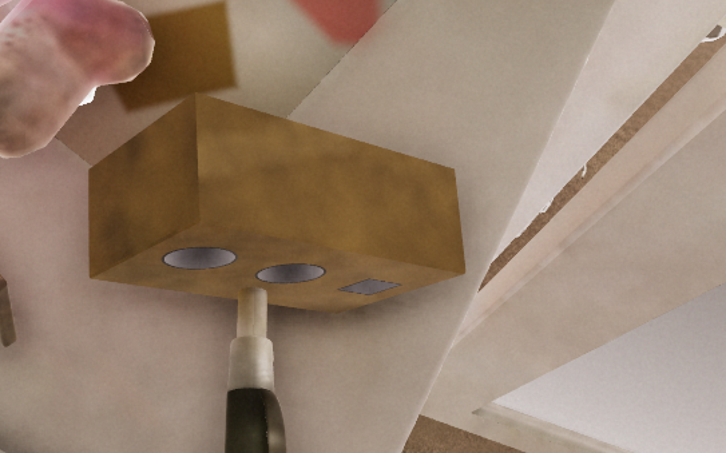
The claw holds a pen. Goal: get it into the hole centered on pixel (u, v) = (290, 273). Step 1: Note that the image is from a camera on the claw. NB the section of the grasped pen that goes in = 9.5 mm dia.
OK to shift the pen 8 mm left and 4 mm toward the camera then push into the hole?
Not yet. That move goes the wrong way. Tilt the pen's tail end 3° right and 7° away from the camera, pivoting on its leading end. Shift the pen 8 mm right and 4 mm toward the camera. Then guide it straight in.
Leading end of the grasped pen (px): (252, 291)
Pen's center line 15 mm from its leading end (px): (252, 359)
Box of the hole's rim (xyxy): [257, 264, 323, 282]
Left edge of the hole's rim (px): (257, 275)
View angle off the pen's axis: 69°
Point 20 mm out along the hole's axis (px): (296, 369)
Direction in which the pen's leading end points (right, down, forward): [0.02, -0.94, 0.35]
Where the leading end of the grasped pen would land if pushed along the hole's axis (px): (252, 281)
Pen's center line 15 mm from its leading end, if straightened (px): (256, 361)
